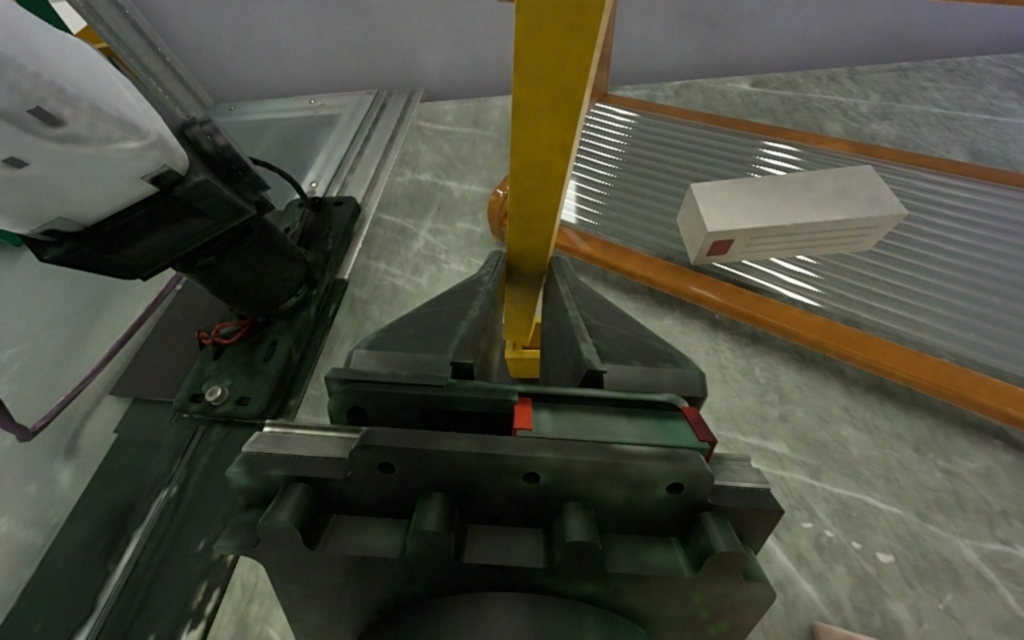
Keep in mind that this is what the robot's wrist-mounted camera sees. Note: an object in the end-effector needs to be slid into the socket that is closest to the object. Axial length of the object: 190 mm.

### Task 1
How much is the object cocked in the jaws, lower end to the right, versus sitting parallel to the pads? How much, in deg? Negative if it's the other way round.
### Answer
0.3
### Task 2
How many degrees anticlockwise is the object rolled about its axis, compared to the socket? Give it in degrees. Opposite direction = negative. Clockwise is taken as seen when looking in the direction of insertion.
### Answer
-14.8
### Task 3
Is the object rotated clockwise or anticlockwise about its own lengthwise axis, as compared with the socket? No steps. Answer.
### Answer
Clockwise
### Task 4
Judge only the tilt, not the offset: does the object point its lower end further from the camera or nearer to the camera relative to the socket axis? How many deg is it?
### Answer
7.6° further
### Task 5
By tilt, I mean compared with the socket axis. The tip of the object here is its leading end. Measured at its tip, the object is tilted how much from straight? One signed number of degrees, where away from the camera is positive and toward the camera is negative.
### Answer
+7.6°
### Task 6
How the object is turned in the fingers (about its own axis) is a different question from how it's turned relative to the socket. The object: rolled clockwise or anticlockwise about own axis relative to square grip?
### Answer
Clockwise
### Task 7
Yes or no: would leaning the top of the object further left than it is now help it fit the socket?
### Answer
yes
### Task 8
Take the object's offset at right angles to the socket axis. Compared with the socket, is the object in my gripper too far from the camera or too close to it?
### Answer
It's too far from the camera.
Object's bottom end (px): [519, 333]
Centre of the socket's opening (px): [529, 336]
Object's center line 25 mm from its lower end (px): [521, 313]
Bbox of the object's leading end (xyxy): [504, 319, 533, 347]
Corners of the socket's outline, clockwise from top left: [515, 323], [545, 323], [544, 350], [513, 350]
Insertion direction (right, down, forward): [0.12, 0.50, 0.86]
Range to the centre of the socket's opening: 19.7 cm
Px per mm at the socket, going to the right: 1.8
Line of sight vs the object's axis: 22.2°
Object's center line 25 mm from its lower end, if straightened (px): [513, 309]
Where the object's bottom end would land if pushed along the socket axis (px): [519, 336]
